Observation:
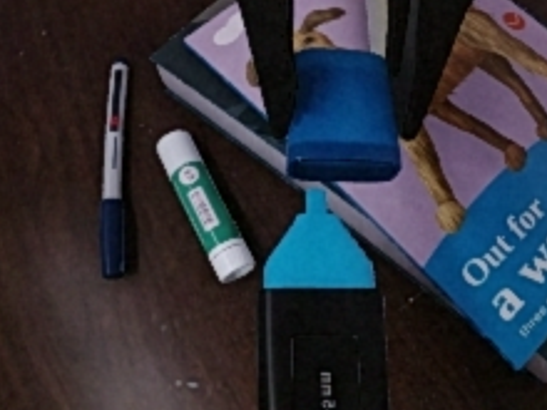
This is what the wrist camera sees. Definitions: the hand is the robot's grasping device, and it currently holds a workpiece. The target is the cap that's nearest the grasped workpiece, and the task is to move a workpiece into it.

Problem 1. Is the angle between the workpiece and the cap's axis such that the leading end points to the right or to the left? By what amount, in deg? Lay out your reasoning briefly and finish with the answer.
Leading end at [316, 188]
30 mm back along its center line: [319, 316]
If it were straight, that would be at [319, 318]
The difference has a component of 0.8 px to the right
At about 4.66 px/mm, that's 0.8 / 4.66 = 0.2 mm
Its rear end leans asin(0.2 / 30) = 0° that way
=> 0°

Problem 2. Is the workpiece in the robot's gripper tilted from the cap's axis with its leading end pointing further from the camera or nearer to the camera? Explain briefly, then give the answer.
If it were straight, the workpiece would be seen about 69° from end-on
It's seen about 63° from end-on
Its rear end leans 69 - 63 = 6° nearer to the camera, so its leading end points further from the camera
=> further

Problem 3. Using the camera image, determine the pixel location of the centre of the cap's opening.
[344, 171]

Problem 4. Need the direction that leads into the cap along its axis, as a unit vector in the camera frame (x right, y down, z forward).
[-0.03, -0.98, 0.21]

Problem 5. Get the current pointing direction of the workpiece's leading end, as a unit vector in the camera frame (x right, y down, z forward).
[-0.04, -0.95, 0.30]

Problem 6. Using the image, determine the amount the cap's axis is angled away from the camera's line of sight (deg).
67

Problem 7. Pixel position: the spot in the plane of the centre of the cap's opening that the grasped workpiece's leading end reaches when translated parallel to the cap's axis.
[315, 172]

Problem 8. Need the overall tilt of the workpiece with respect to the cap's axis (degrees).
5
